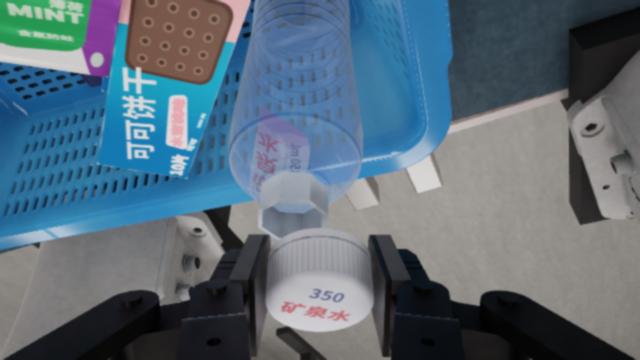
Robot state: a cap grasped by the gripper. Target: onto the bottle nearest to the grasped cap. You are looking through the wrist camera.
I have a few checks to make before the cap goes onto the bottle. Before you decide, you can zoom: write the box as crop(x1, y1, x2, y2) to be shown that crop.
crop(190, 100, 450, 360)
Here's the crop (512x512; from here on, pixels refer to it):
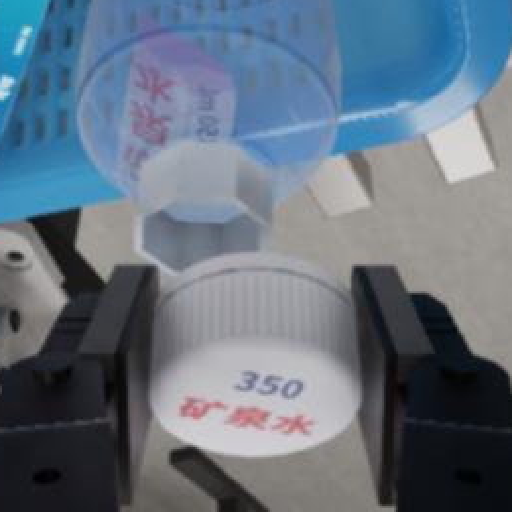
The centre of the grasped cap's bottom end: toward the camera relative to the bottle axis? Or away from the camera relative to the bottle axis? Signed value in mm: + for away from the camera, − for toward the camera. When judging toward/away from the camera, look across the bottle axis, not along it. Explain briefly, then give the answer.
Leading end at (254, 315), bottle at (202, 238)
Gap along the axis ≈ 24.2 mm
Pushed straight on, it lands at (254, 201)
Its miss has a component of 37.7 px toward the camera
Scale that way ≈ 3.35 px/mm
Offset = 37.7 / 3.35 = 11.3 mm
So: -11.3
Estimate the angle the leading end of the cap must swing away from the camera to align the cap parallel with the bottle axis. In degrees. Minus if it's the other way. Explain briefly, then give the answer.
If it were straight, the cap would be seen about 57° from end-on
It's seen about 54° from end-on
Its back end leans 57 - 54 = 3° toward the camera, so its leading end points away from the camera
So: -3
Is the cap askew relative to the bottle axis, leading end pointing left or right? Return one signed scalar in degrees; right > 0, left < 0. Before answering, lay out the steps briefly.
Leading end at (254, 315)
10 mm back along its center line: (255, 367)
If it were straight, that would be at (255, 369)
The difference has a component of 0.1 px right
At about 6.39 px/mm, that's 0.1 / 6.39 = 0.0 mm
Its back end leans asin(0.0 / 10) = 0° that way
So: 0
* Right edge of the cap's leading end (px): (355, 316)
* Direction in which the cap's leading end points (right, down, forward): [-0.01, -0.70, 0.72]
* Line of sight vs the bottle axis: 53 degrees
